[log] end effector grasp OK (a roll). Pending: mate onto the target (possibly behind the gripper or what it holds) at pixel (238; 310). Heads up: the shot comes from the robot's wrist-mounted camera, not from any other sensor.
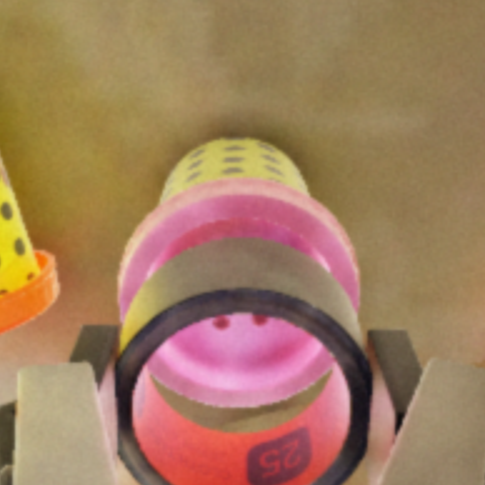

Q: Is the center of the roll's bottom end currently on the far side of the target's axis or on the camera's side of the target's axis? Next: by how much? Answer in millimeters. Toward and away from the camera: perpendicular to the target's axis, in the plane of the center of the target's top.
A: 0.8 mm to the camera's side
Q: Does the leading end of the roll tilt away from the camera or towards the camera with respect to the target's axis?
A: Away
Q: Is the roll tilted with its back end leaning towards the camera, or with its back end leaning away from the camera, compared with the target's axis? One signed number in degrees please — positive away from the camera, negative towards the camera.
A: -5
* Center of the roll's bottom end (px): [239, 349]
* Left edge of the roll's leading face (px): [121, 354]
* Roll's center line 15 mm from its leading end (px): [239, 385]
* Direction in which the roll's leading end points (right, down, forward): [0.08, -0.46, 0.88]
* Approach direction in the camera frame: [0.06, -0.54, 0.84]
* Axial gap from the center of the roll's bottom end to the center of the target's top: 17.7 mm
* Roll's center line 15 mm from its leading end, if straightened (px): [241, 391]
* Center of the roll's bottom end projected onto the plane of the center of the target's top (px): [237, 307]
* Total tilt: 5°
